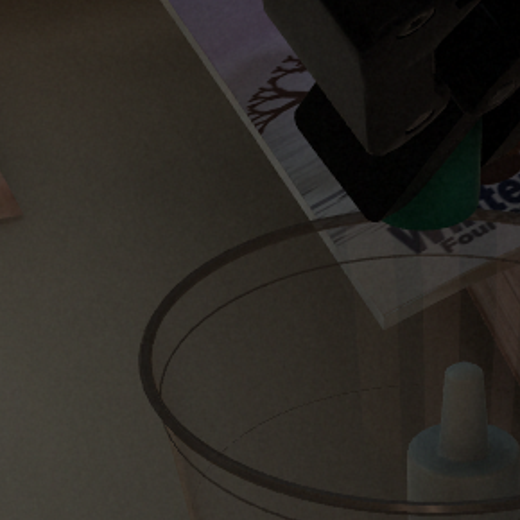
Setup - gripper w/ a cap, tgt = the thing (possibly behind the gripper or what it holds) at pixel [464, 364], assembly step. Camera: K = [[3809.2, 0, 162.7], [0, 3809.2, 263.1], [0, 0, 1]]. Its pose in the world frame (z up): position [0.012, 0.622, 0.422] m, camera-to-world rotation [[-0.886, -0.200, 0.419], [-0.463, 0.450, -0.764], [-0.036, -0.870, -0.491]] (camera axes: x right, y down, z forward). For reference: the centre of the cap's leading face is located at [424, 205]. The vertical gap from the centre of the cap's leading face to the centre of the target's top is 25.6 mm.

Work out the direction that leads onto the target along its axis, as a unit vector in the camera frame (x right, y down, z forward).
[0.04, 0.87, 0.49]

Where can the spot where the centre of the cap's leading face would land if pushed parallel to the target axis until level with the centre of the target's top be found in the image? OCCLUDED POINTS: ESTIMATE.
[424, 348]

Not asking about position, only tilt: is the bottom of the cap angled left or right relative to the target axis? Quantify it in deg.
right, 1°

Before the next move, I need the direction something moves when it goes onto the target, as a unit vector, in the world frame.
[0.00, 0.00, -1.00]

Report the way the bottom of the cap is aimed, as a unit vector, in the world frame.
[-0.03, 0.01, -1.00]

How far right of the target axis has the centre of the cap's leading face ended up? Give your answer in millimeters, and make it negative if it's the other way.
-6.3

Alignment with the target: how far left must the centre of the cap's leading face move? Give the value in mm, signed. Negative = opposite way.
-6.3

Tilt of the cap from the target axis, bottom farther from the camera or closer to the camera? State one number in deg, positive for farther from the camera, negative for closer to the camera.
-1

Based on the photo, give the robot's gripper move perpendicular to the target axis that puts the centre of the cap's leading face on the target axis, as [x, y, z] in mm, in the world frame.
[-7.8, 2.1, 0.0]

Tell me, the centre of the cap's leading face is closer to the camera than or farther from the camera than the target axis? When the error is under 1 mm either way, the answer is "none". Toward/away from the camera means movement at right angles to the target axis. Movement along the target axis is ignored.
farther

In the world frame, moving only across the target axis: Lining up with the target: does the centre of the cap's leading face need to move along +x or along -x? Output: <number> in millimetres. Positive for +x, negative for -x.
-7.8

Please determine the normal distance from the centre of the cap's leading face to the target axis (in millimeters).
8.1 mm
